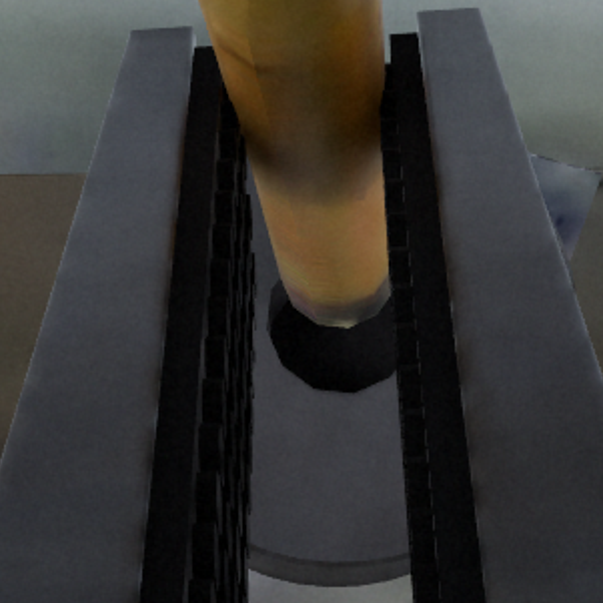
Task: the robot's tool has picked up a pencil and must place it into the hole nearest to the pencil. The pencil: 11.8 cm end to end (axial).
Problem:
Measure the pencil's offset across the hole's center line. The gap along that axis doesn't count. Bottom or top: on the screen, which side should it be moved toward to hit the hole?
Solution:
bottom
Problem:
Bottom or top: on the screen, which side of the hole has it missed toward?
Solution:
top
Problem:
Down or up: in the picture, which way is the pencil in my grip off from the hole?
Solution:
up
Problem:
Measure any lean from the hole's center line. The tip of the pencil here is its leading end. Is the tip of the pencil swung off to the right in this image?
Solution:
Yes.
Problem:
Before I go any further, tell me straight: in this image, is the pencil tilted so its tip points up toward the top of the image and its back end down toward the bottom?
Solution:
Yes
